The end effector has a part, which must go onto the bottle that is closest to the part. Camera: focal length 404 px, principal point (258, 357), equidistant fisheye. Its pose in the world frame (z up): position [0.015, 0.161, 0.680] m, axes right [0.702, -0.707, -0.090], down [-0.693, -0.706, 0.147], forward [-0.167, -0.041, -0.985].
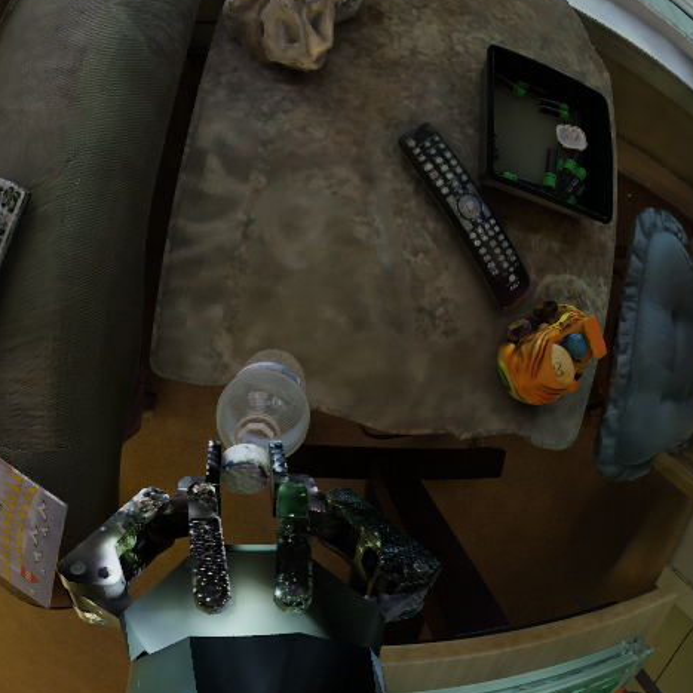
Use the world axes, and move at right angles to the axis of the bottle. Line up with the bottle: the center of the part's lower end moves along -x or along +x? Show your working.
Move right ≈ 2.0 mm, along [0.49, -0.87, 0.00]
Move farther from the camera ≈ -2.7 mm, along [-0.87, -0.49, 0.00]
x: 2.0 × 0.49 + -2.7 × -0.87 = 3.3 mm
Answer: +x
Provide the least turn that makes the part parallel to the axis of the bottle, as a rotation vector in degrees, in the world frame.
[-19, 9, 0]
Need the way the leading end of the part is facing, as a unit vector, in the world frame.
[0.15, 0.32, -0.94]
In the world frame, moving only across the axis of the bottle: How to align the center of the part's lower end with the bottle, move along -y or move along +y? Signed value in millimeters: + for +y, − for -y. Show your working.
Move right ≈ 2.0 mm, along [0.49, -0.87, 0.00]
Move farther from the camera ≈ -2.7 mm, along [-0.87, -0.49, 0.00]
y: 2.0 × -0.87 + -2.7 × -0.49 = -0.4 mm
Answer: -0.4
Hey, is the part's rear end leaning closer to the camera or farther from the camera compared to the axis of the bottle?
Farther
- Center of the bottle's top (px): (255, 443)
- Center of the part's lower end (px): (245, 463)
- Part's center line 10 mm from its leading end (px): (246, 476)
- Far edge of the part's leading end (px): (239, 480)
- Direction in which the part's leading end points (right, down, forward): [-0.04, -0.47, 0.88]
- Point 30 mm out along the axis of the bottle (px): (249, 464)
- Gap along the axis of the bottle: 23.5 mm
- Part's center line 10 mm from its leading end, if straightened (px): (243, 471)
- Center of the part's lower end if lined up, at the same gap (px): (250, 459)
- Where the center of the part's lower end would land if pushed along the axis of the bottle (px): (250, 447)
